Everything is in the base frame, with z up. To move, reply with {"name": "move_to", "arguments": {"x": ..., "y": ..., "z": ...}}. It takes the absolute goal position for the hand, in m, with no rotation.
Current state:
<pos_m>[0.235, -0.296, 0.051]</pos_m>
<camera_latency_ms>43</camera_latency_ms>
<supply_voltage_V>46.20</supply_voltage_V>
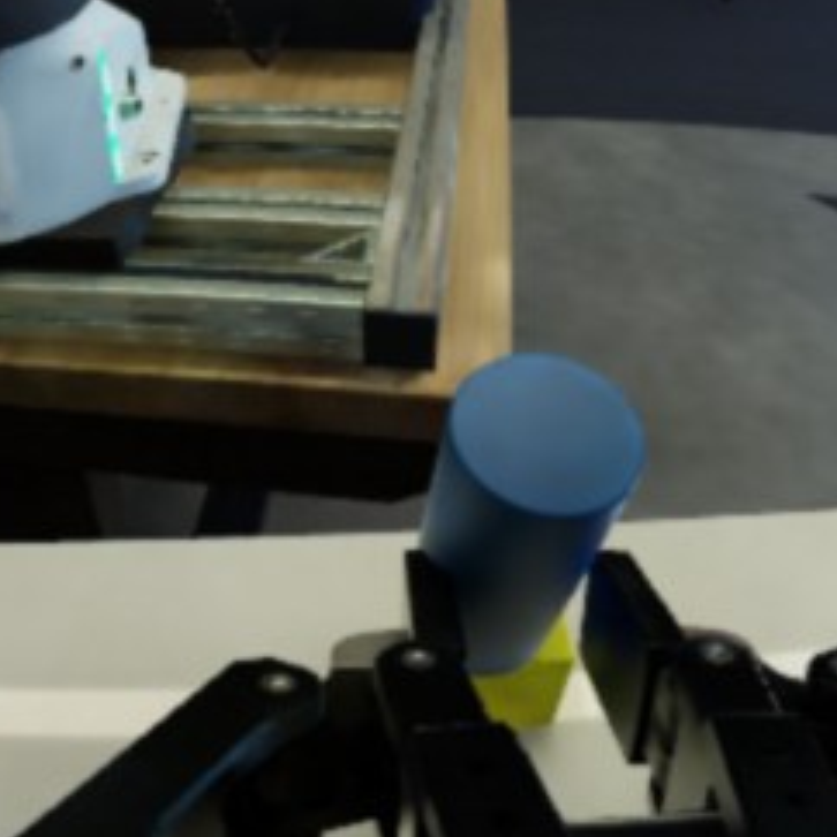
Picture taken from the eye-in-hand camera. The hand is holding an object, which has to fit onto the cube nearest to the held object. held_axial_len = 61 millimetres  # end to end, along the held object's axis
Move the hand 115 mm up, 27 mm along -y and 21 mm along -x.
{"name": "move_to", "arguments": {"x": 0.214, "y": -0.323, "z": 0.166}}
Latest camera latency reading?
43 ms
